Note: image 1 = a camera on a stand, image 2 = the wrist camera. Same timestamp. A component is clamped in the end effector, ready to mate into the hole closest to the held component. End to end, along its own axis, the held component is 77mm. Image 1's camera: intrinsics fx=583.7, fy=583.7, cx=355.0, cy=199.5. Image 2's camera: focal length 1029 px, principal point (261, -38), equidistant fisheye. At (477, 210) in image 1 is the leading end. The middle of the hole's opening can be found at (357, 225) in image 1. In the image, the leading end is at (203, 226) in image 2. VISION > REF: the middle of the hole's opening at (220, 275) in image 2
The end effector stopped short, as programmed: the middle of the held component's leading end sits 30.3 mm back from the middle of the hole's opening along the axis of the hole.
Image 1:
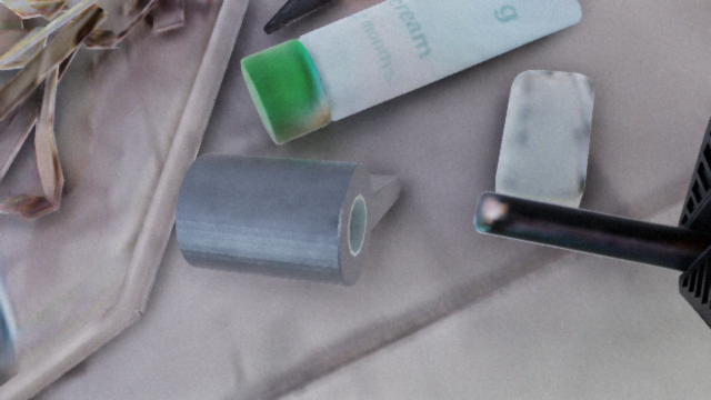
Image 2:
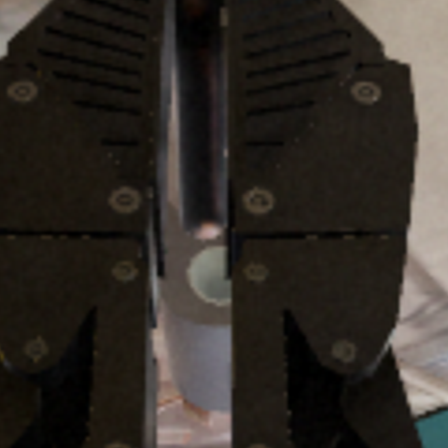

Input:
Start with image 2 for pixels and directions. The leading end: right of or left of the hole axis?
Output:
Left
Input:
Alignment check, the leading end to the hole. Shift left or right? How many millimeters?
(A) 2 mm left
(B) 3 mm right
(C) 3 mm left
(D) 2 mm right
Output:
B
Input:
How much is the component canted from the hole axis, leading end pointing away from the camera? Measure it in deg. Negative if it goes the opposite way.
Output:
-11
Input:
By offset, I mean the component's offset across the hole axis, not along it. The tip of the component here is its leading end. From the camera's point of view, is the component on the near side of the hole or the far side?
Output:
The near side.
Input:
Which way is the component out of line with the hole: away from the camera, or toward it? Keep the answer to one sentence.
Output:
It is out of line toward the camera.
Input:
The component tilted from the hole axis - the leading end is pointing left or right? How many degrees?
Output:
Left, 2 degrees
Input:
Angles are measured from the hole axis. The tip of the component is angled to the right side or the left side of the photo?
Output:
It is angled to the left side.
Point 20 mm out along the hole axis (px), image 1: (434, 232)
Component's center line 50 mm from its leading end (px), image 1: (695, 252)
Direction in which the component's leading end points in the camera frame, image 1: [-0.98, -0.19, 0.09]
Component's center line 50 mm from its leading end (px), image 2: (199, 32)
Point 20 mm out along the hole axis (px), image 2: (218, 225)
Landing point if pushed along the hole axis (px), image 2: (208, 303)
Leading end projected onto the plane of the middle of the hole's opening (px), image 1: (353, 199)
